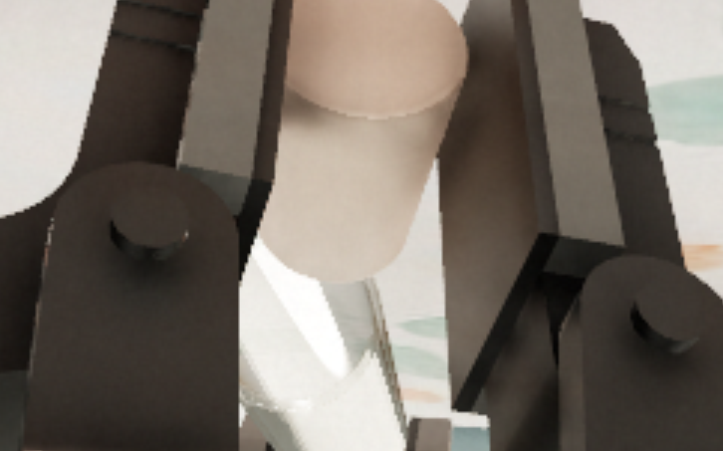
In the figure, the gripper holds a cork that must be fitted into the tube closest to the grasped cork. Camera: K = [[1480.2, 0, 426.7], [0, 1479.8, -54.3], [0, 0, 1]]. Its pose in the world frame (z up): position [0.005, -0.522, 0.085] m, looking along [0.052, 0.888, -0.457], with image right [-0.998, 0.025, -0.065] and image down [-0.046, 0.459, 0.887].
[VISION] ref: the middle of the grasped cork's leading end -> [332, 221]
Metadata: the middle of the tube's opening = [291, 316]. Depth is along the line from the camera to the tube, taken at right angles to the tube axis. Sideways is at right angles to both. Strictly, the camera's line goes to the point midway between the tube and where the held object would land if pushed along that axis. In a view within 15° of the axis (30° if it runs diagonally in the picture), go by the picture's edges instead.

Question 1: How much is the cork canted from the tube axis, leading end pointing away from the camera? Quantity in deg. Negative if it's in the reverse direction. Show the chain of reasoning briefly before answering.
Leading end at [332, 221]
20 mm back along its center line: [356, 90]
If it were straight, that would be at [314, 158]
The difference has a component of 54.6 px away from the camera
At about 10.04 px/mm, that's 54.6 / 10.04 = 5.4 mm
Its rear end leans asin(5.4 / 20) = 16° that way, so its leading end points toward the camera
Answer: -16
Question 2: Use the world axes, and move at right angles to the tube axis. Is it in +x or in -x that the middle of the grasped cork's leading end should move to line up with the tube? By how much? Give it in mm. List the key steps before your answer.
Move right ≈ -7.3 mm, along [-0.91, 0.00, -0.42]
Move away from the camera ≈ -5.2 mm, along [0.42, 0.00, -0.91]
x: -7.3 × -0.91 + -5.2 × 0.42 = 4.5 mm
Answer: +x, 4.5 mm
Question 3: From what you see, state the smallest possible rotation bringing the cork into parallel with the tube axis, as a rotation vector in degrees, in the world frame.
[-22, 0, 9]
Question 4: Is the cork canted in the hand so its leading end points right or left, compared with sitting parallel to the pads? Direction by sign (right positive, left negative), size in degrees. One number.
7
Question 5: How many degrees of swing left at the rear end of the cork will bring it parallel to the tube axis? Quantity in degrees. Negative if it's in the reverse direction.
18
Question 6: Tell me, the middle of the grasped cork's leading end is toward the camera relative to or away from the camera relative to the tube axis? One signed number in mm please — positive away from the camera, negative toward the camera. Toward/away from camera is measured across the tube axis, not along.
5.2
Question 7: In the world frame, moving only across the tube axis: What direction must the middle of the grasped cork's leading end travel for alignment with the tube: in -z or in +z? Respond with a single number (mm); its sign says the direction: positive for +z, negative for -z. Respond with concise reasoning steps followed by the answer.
Move right ≈ -7.3 mm, along [-0.91, 0.00, -0.42]
Move away from the camera ≈ -5.2 mm, along [0.42, 0.00, -0.91]
z: -7.3 × -0.42 + -5.2 × -0.91 = 7.8 mm
Answer: 7.8
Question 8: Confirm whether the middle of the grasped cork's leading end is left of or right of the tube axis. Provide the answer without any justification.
Right
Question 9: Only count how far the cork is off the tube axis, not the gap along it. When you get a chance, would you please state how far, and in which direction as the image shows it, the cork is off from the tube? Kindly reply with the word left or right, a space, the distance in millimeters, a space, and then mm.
right 7.3 mm
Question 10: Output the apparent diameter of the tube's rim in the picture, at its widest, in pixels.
165 px
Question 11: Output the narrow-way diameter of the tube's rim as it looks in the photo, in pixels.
156 px
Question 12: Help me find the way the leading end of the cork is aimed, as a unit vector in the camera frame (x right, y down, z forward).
[-0.16, 0.74, 0.65]
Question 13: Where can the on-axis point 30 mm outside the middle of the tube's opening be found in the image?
[255, 237]
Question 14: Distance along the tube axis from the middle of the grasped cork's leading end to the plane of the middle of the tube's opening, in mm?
Hard to tell when looking along the axis: roughly 3 to 20 mm. A look from the side would help.
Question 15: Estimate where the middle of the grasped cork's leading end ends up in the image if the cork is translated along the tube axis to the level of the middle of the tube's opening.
[339, 247]
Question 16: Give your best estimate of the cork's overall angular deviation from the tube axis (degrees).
24 deg
